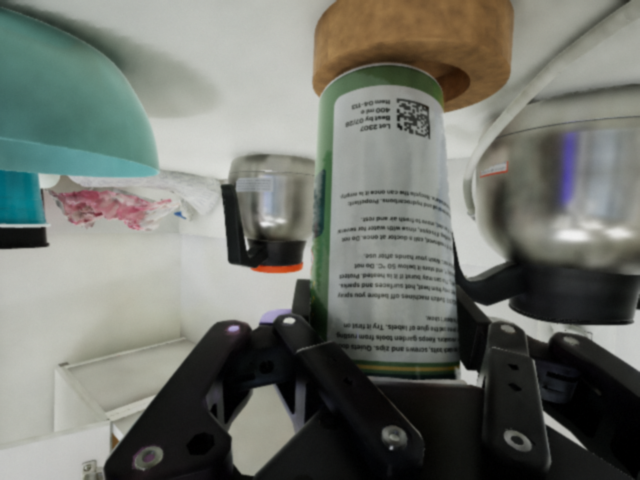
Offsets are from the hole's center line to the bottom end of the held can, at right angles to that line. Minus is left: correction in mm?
13.3 mm

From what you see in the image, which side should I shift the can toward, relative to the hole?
The right

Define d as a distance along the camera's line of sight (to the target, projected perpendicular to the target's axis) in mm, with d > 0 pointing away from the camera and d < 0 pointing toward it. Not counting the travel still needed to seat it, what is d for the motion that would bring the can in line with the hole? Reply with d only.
7.5

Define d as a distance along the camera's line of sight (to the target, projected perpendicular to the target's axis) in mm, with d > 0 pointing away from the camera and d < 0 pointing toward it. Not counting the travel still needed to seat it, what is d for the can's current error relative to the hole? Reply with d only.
-7.5

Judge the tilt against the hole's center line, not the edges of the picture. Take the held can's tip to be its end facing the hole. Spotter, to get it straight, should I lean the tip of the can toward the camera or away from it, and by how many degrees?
Toward the camera, 17°

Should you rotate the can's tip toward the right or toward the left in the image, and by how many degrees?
Toward the right, 3°
